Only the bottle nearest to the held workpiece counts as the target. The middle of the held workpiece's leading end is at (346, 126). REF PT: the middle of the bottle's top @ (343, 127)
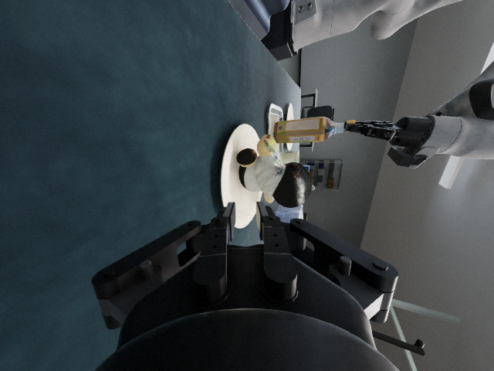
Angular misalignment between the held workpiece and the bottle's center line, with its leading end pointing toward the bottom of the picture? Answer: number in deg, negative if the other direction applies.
4
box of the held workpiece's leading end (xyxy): [345, 121, 346, 132]
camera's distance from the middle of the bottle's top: 56.1 cm
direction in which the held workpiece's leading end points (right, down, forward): [-0.89, -0.01, 0.45]
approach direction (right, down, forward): [-0.91, -0.08, 0.41]
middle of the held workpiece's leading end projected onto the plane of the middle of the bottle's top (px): (342, 126)
